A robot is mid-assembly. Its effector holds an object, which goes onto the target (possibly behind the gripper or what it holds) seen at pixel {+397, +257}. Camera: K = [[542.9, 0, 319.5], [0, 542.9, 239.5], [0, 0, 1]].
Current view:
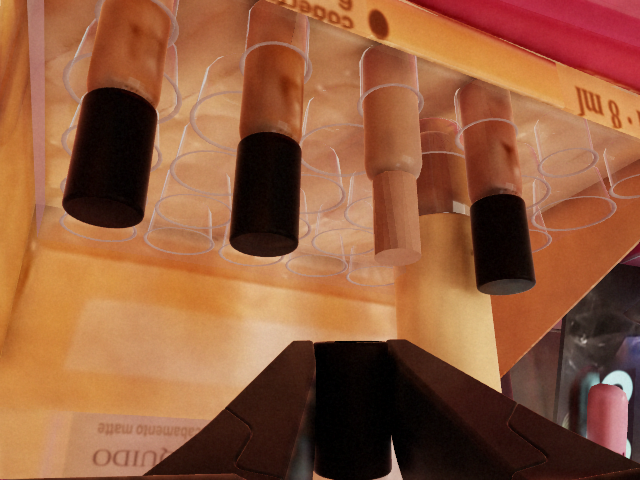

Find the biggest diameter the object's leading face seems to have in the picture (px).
76
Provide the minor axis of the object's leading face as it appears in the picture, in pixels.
2
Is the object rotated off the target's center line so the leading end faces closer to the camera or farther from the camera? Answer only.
closer
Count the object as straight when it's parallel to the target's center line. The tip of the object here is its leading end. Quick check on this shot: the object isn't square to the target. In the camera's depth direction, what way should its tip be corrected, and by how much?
Away from the camera, 15°
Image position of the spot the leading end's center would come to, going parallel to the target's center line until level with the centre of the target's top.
(349, 232)
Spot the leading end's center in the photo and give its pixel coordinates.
(350, 341)
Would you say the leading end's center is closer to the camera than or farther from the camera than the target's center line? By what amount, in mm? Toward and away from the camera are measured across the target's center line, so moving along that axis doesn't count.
15.1 mm closer
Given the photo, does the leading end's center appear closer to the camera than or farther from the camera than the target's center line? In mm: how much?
15.1 mm closer
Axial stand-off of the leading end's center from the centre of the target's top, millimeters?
23.3 mm
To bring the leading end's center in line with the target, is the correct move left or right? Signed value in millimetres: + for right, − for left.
10.5
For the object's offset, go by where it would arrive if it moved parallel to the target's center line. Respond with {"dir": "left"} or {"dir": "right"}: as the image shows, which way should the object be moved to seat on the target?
{"dir": "right"}
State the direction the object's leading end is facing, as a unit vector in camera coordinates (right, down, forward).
[-0.01, -0.99, 0.16]
